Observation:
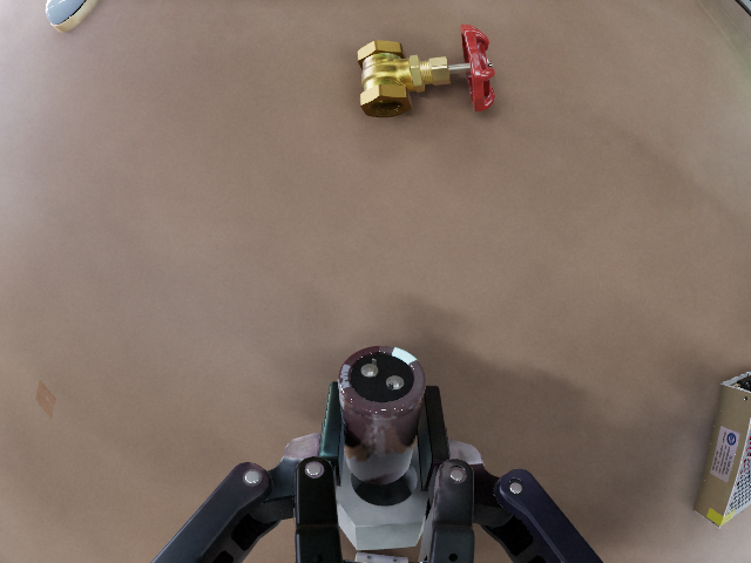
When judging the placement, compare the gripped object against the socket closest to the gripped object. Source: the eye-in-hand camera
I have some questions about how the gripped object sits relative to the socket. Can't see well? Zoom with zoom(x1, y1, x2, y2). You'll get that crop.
zoom(280, 323, 520, 563)
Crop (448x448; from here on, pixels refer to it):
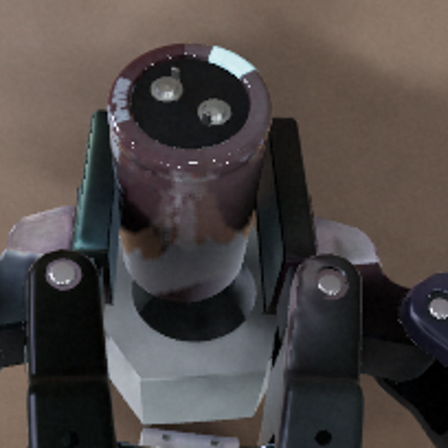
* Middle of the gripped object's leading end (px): (183, 250)
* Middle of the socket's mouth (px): (194, 289)
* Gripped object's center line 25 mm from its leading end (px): (185, 200)
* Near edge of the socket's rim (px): (192, 342)
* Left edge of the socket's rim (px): (132, 286)
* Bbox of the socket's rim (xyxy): [131, 241, 255, 341]
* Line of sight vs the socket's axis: 31 degrees
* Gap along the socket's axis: 9.7 mm
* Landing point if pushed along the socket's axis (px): (182, 270)
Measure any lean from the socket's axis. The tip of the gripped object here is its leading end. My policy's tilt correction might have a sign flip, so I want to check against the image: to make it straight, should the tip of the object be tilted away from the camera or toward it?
The tip should be tilted toward the camera.
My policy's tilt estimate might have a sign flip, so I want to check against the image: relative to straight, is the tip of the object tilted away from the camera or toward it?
The tip is tilted away from the camera.
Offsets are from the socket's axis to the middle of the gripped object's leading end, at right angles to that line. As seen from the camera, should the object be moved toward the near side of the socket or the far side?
near
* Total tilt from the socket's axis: 8 degrees
